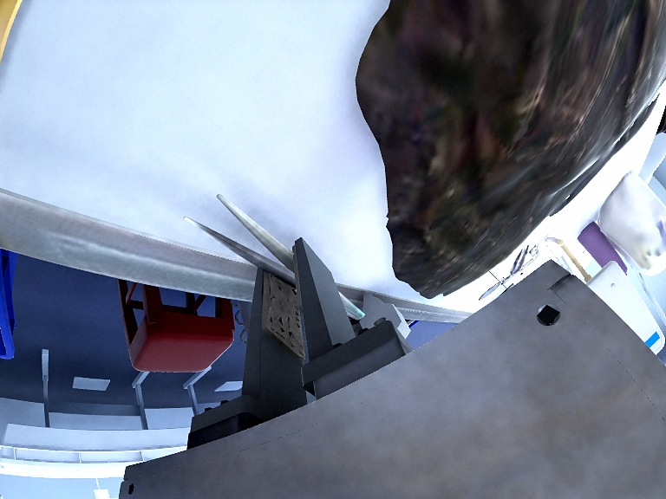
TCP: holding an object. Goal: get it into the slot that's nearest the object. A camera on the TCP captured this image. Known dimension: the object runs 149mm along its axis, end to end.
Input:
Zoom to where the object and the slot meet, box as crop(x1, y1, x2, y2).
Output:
crop(310, 260, 410, 360)
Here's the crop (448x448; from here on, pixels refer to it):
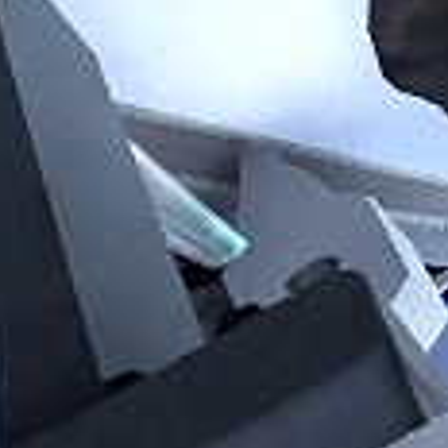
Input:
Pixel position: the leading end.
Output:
[228, 255]
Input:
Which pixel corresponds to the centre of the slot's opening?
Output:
[312, 274]
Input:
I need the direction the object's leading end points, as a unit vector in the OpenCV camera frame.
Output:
[0.45, 0.43, 0.79]
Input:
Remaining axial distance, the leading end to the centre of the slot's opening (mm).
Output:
24.3 mm
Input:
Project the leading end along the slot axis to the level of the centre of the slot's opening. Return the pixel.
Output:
[270, 284]
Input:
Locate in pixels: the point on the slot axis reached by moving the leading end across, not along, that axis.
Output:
[274, 245]
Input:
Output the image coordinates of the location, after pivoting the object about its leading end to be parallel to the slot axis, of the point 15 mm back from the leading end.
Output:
[197, 235]
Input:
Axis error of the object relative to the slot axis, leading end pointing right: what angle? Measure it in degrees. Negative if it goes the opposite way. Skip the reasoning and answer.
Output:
4
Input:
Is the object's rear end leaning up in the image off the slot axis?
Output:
Yes
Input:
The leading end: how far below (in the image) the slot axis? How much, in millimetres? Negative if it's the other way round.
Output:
0.9
